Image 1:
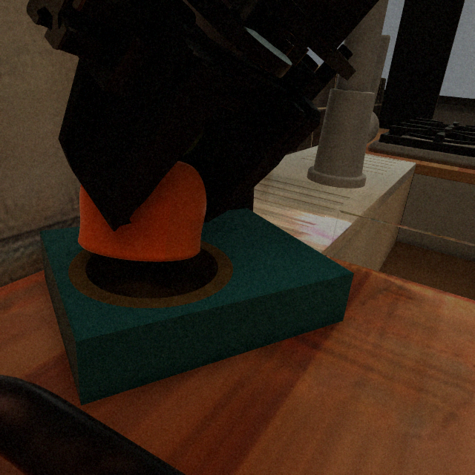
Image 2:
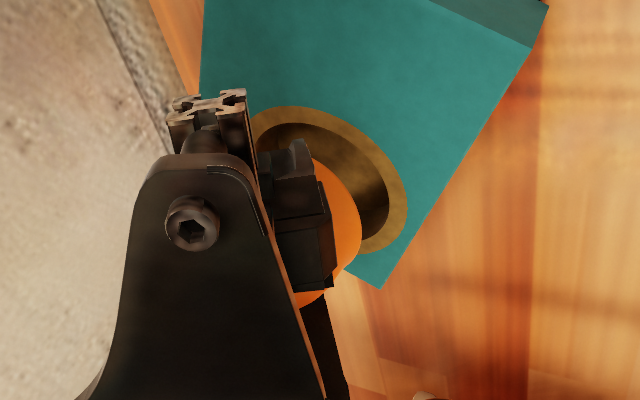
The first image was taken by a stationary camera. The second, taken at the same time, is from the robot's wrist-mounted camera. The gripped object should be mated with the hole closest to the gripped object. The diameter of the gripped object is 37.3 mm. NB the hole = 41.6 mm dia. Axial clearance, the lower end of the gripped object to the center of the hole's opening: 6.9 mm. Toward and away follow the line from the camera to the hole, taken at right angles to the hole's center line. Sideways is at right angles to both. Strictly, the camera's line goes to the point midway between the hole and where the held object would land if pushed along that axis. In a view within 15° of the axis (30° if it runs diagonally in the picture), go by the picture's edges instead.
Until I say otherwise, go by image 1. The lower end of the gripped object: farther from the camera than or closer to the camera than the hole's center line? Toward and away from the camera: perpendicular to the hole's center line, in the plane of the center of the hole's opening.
closer
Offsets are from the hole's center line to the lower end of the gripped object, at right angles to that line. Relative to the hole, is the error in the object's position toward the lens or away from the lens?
Toward the lens
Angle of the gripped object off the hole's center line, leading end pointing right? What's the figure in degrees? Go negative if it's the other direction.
-5
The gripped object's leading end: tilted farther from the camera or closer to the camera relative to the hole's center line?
closer
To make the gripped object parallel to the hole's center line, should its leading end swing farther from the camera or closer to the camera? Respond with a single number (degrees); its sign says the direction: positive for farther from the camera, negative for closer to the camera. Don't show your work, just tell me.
12
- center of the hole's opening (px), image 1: [153, 263]
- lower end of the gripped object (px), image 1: [141, 246]
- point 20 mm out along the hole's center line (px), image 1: [154, 205]
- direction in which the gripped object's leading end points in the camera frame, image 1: [-0.13, 0.98, 0.18]
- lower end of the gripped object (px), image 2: [303, 212]
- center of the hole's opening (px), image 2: [317, 187]
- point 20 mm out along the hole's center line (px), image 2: [282, 236]
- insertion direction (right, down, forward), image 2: [0.43, -0.63, 0.64]
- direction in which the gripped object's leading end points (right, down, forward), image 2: [0.54, -0.45, 0.72]
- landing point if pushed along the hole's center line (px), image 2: [314, 196]
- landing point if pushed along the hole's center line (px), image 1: [141, 266]
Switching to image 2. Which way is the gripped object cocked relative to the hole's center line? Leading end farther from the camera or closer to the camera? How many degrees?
farther, 7°
